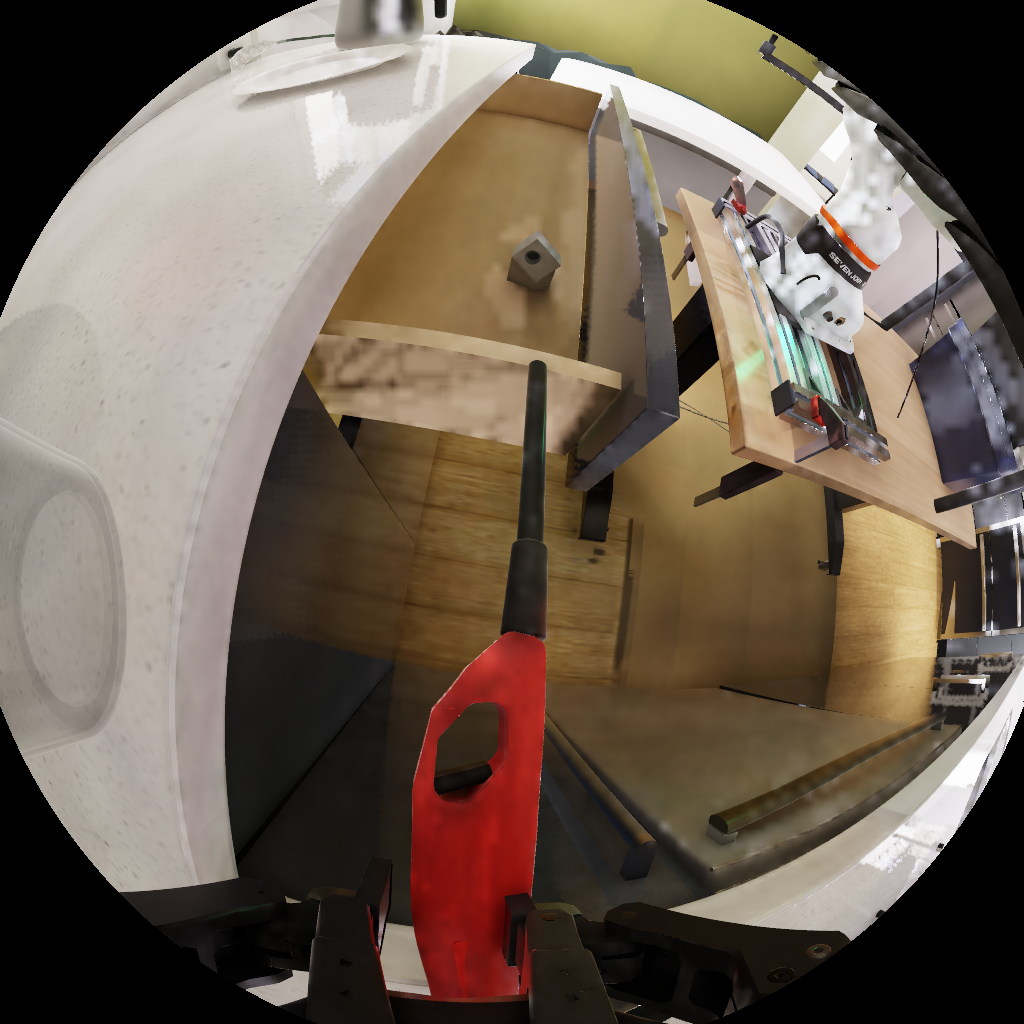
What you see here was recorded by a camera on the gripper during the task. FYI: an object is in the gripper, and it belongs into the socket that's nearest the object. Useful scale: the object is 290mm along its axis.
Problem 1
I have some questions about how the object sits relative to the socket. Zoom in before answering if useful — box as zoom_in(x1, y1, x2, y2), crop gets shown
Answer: zoom_in(430, 190, 680, 440)
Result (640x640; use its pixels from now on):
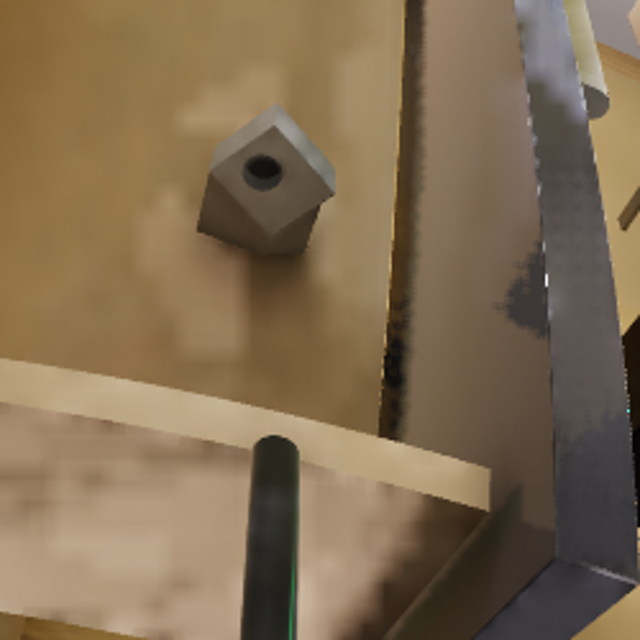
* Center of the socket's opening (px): [262, 172]
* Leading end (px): [275, 453]
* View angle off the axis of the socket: 20°

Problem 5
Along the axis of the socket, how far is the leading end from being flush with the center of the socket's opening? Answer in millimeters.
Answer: Hard to tell at this size: probably 136 to 172 mm. A closer look would help.
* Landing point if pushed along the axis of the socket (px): [291, 180]
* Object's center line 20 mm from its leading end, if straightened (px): [271, 514]

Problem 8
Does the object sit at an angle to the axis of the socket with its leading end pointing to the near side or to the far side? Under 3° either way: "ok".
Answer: ok

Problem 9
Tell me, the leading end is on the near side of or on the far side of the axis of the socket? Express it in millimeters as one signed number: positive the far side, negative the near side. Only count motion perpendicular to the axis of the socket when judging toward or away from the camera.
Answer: +2.0

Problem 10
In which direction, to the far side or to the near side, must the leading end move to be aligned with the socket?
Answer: Near side
